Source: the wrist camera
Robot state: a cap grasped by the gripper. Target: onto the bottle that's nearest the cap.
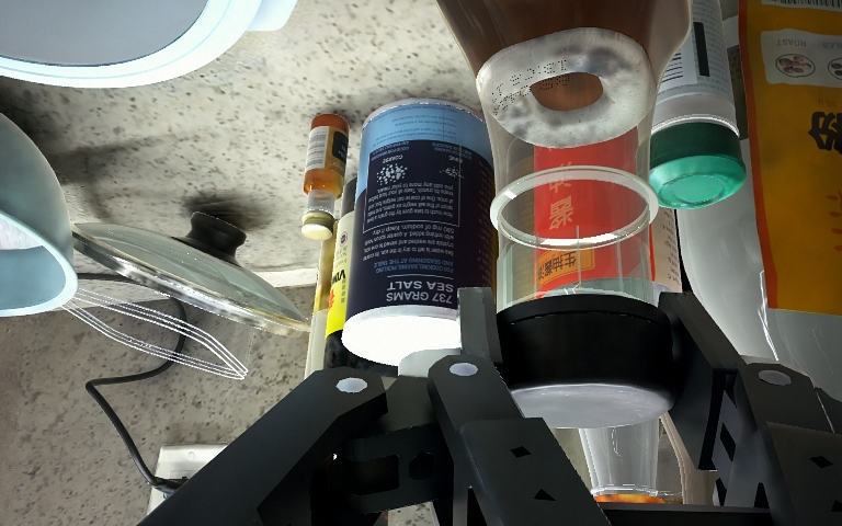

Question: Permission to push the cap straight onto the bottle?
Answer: Yes. It's lined up and straight, so guide it straight on.
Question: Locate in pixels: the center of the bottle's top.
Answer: (575,319)
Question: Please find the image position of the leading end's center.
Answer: (575,327)
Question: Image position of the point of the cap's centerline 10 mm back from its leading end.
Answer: (578,371)
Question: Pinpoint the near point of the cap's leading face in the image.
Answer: (574,291)
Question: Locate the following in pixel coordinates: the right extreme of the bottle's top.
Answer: (656,317)
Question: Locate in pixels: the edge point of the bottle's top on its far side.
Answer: (576,345)
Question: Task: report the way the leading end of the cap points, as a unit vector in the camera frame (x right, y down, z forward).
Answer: [0.04, -0.90, 0.44]
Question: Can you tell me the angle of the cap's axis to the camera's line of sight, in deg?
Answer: 69
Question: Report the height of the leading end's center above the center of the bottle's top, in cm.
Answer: 0.21
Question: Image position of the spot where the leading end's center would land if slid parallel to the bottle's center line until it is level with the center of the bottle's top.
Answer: (575,318)
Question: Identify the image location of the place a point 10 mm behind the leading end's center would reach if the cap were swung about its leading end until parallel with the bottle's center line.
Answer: (577,371)
